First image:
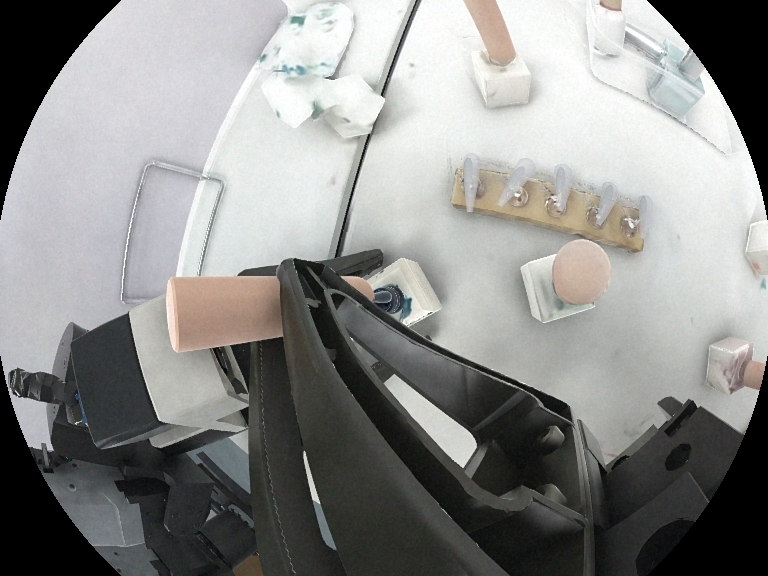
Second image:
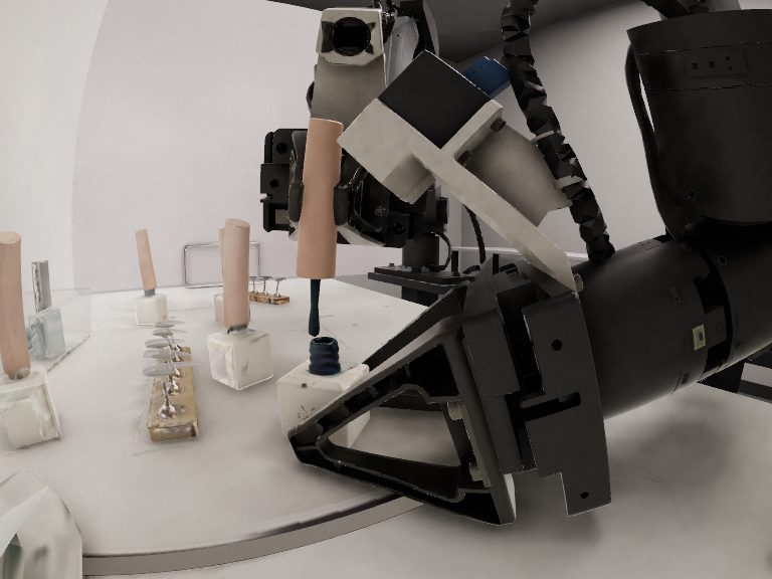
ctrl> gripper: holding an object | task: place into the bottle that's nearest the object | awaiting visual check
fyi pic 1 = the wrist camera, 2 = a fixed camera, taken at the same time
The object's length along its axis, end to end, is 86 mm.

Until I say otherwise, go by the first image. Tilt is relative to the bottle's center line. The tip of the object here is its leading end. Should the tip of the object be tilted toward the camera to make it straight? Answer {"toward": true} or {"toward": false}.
{"toward": false}
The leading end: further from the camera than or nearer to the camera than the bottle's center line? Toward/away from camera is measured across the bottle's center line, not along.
Nearer
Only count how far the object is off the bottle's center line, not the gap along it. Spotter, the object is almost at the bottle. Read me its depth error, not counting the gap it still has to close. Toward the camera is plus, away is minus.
+4.3 mm
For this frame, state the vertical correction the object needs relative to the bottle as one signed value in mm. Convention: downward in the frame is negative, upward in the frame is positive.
-1.5 mm
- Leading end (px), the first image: [388, 296]
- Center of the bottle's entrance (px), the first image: [380, 301]
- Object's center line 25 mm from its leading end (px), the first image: [355, 299]
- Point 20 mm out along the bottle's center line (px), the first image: [359, 303]
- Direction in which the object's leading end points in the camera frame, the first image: [0.46, -0.01, 0.89]
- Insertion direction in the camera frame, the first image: [0.37, -0.01, 0.93]
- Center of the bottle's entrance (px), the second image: [323, 340]
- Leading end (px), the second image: [313, 335]
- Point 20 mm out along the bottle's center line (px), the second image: [322, 291]
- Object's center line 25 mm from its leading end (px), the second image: [315, 275]
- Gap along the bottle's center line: 0.13 cm
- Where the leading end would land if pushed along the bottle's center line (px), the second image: [313, 339]
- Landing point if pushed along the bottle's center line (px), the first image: [389, 296]
